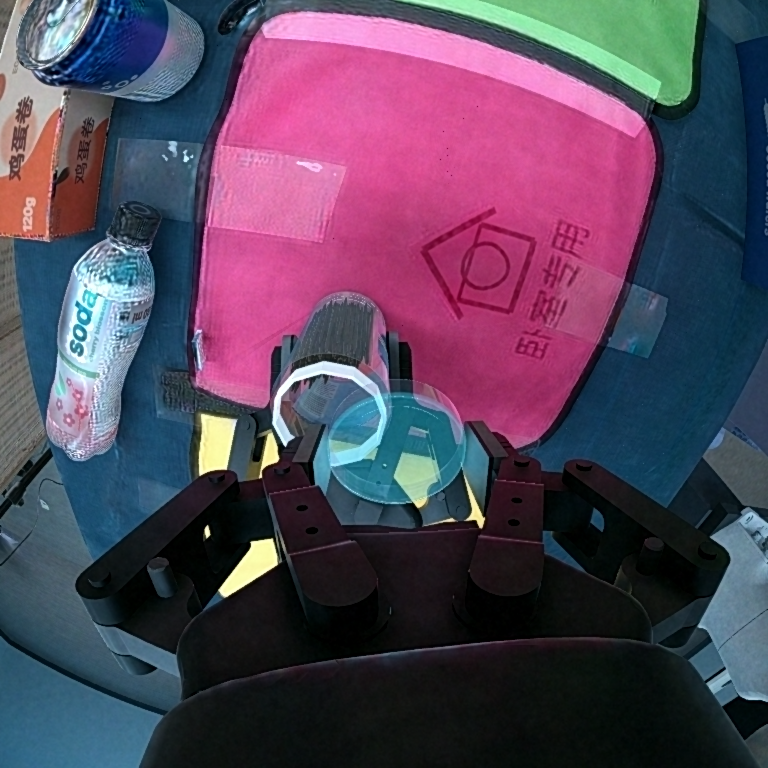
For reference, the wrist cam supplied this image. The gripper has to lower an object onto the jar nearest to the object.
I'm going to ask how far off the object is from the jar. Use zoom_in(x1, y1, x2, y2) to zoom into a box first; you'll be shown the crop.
zoom_in(130, 220, 560, 650)
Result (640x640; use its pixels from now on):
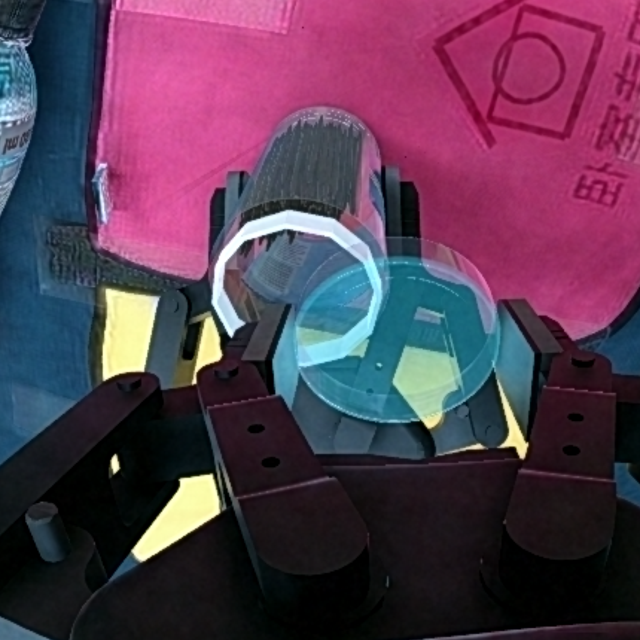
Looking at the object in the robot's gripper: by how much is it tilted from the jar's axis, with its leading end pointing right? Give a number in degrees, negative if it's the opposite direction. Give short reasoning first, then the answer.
Leading end at (395, 323)
10 mm back along its center line: (397, 346)
If it were straight, that would be at (397, 346)
The difference has a component of 0.2 px right
At about 3.83 px/mm, that's 0.2 / 3.83 = 0.1 mm
Its rear end leans asin(0.1 / 10) = 1° that way, so its leading end points left
Final answer: -1
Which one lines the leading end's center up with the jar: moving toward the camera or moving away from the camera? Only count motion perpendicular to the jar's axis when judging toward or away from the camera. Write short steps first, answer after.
Leading end at (395, 323), jar at (294, 301)
Gap along the axis ≈ 5.7 mm
Pushed straight on, it lands at (394, 311)
Its miss has a component of 4.1 px away from the camera
Scale that way ≈ 2.94 px/mm
Offset = 4.1 / 2.94 = 1.4 mm
Final answer: Toward
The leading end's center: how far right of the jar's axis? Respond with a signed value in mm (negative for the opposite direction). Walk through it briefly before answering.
Leading end at (395, 323), jar at (294, 301)
Gap along the axis ≈ 5.7 mm
Pushed straight on, it lands at (394, 311)
Its miss has a component of 100.7 px right
Scale that way ≈ 3.57 px/mm
Offset = 100.7 / 3.57 = 28.2 mm
Final answer: +28.2
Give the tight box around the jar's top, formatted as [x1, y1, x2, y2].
[212, 224, 380, 366]
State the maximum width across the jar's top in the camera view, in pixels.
168 px
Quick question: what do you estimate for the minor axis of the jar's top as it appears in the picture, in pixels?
139 px
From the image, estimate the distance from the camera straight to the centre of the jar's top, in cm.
16.7 cm
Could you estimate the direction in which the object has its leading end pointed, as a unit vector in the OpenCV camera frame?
[-0.02, -0.48, 0.88]
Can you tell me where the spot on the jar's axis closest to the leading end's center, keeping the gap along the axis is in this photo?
(292, 312)
